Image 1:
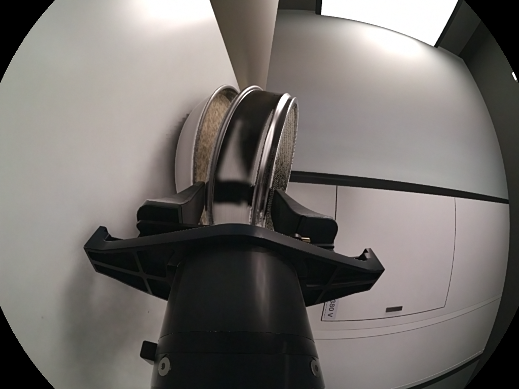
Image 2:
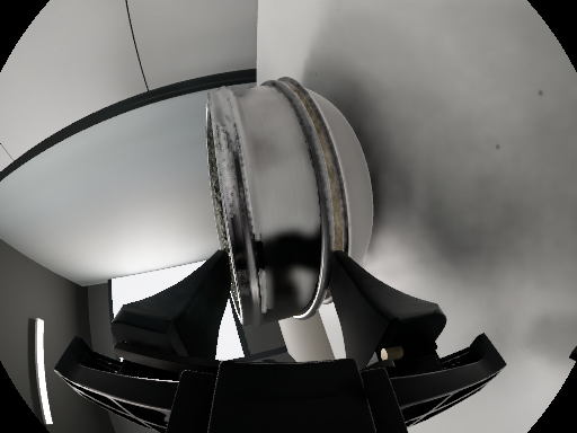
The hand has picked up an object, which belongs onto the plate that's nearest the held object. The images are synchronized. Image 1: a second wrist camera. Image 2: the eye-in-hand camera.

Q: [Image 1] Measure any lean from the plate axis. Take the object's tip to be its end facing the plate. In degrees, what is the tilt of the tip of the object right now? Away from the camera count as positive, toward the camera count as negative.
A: +4°
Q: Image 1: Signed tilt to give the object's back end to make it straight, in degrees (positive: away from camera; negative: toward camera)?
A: +4°
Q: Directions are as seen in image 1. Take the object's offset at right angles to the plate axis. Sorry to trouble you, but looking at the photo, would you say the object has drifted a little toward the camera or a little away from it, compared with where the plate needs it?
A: toward
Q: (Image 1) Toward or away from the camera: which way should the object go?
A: Away from the camera
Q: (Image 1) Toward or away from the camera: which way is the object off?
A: Toward the camera
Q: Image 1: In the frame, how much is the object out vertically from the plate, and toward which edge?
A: 3.7 mm, toward the bottom edge
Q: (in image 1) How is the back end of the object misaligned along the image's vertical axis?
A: Tilted down
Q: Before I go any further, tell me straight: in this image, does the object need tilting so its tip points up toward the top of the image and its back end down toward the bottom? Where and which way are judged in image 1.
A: No
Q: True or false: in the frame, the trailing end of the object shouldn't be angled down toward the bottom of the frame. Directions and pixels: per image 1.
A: True
